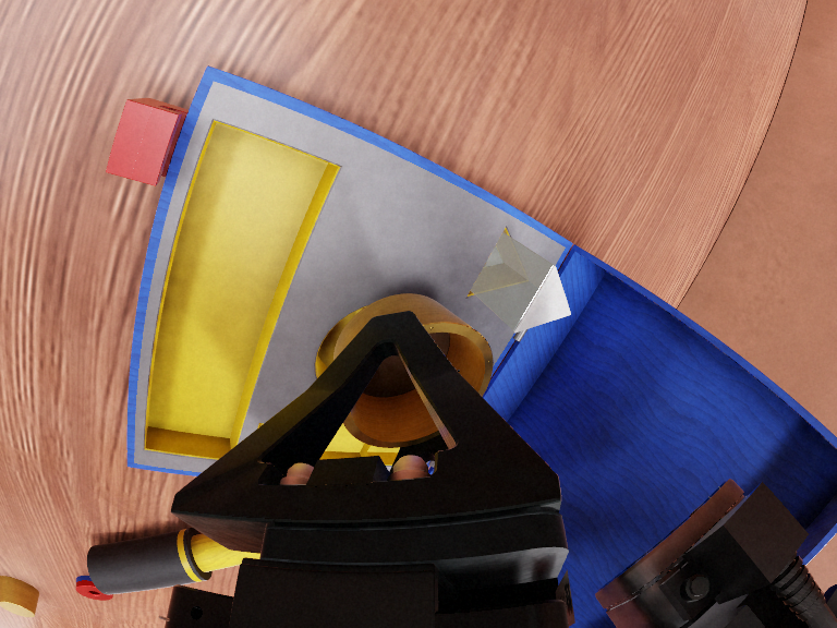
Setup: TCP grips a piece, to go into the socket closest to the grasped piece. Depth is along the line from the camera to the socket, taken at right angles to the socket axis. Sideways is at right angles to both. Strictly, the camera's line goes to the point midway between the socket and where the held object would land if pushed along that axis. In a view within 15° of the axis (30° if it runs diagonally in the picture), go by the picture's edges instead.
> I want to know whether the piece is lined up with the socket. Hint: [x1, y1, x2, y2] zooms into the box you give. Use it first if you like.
[170, 120, 540, 490]
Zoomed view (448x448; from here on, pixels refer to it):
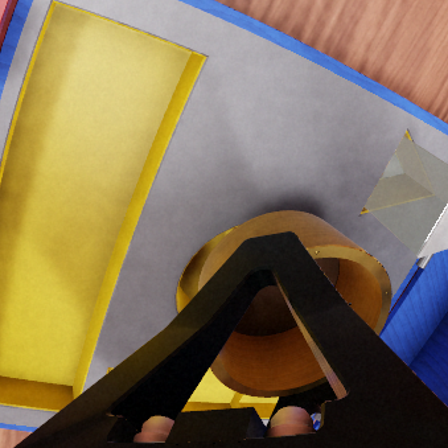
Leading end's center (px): (273, 277)
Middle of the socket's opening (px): (253, 289)
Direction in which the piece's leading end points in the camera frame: [-0.38, -0.52, 0.76]
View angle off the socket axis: 43°
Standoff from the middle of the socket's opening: 17.6 mm
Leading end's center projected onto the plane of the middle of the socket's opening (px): (255, 248)
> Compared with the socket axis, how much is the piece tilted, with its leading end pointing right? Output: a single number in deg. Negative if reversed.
1
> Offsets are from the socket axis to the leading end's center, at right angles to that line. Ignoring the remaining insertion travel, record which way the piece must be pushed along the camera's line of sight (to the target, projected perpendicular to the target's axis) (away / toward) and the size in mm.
Away, 16.5 mm
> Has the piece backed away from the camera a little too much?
No
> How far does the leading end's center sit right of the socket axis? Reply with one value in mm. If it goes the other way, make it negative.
8.1
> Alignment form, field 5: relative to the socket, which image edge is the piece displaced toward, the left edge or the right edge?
Right edge
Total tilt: 1°
